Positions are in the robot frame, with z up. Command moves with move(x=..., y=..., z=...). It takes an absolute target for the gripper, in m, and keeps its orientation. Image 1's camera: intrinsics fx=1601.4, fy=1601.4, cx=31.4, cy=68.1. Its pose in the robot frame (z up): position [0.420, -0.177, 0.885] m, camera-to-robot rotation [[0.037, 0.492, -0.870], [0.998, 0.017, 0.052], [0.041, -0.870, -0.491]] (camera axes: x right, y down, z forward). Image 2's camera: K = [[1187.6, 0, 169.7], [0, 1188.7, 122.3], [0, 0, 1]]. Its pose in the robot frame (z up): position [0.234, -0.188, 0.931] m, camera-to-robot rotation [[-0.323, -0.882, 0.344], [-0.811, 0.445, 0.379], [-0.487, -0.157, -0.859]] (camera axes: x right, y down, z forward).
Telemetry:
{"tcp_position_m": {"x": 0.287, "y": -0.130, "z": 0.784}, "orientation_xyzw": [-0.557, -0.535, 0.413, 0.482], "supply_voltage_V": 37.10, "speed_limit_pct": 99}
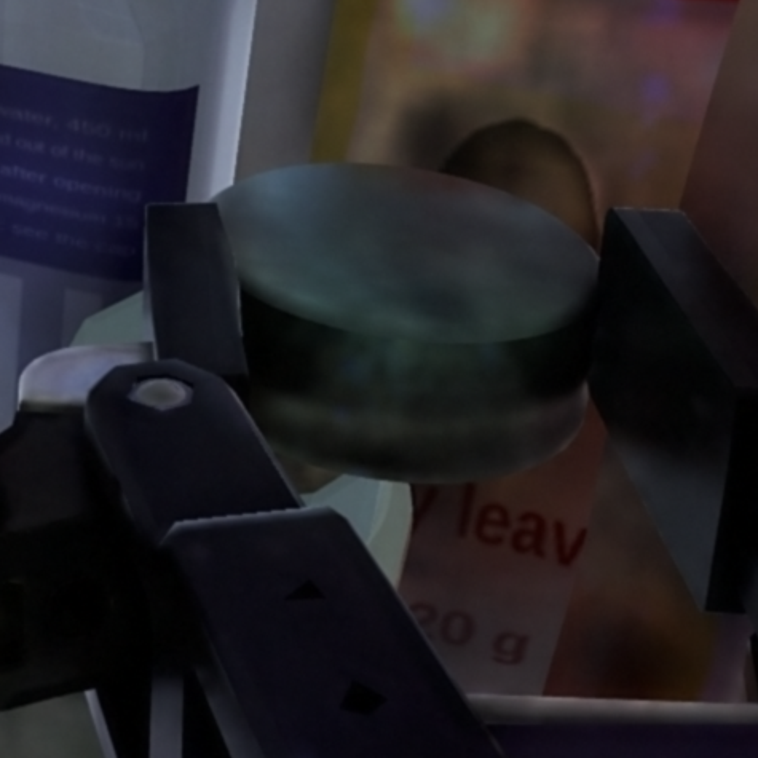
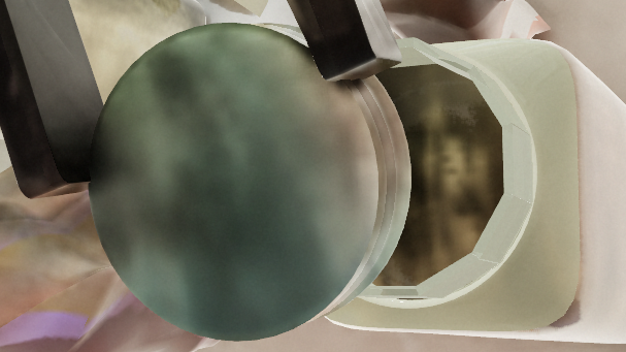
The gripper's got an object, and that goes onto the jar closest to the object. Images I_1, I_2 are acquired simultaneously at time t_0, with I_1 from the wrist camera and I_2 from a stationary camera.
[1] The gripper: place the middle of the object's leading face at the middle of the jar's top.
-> move(x=0.282, y=-0.145, z=0.777)

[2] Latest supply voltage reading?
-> 37.10 V
